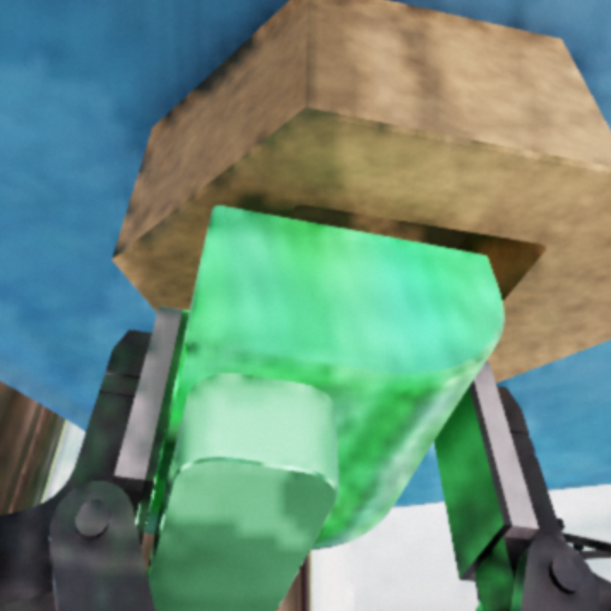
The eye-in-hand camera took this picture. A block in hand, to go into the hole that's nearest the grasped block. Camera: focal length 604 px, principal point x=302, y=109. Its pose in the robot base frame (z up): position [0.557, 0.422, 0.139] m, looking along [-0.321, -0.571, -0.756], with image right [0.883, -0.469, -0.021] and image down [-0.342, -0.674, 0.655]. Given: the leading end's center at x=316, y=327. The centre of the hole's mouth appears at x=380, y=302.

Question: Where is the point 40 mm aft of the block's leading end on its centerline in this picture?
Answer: x=319, y=505
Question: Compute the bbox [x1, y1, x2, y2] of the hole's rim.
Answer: [243, 201, 550, 375]
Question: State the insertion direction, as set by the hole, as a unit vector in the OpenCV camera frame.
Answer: [0.02, -0.65, 0.76]
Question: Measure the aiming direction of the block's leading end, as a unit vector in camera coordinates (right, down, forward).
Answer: [0.01, -0.52, 0.85]
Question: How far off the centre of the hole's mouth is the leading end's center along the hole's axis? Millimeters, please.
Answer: 12.9 mm
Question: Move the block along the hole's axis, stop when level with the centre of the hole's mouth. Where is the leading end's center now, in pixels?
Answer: x=317, y=281
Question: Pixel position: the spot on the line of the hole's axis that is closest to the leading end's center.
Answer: x=384, y=348
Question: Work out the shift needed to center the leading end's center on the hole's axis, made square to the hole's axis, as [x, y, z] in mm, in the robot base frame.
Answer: [10.8, -16.4, 0.0]
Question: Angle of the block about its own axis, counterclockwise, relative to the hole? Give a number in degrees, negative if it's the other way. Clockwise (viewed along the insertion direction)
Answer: 0
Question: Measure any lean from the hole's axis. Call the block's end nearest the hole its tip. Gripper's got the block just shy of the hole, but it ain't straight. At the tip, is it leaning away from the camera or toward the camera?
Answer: Away
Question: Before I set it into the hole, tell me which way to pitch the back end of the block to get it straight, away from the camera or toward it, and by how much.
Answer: Away from the camera by 9°
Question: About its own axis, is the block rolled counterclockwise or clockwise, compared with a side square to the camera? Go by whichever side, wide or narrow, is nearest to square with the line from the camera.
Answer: Clockwise
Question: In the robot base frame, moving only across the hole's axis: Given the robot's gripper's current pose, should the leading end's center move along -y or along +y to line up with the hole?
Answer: -y
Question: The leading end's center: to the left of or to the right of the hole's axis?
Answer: Left
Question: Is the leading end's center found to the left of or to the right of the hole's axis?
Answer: Left
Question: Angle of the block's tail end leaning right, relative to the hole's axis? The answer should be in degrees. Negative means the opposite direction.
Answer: 1
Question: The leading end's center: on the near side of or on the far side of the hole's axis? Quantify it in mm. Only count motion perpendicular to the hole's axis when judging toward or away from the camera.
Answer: Near side, 10.7 mm
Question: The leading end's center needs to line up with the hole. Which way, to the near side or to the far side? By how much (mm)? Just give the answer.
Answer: Far side, 10.7 mm
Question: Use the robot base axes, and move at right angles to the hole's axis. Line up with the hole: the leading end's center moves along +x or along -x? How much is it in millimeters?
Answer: +x, 10.8 mm
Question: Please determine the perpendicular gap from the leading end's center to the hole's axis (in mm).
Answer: 19.6 mm
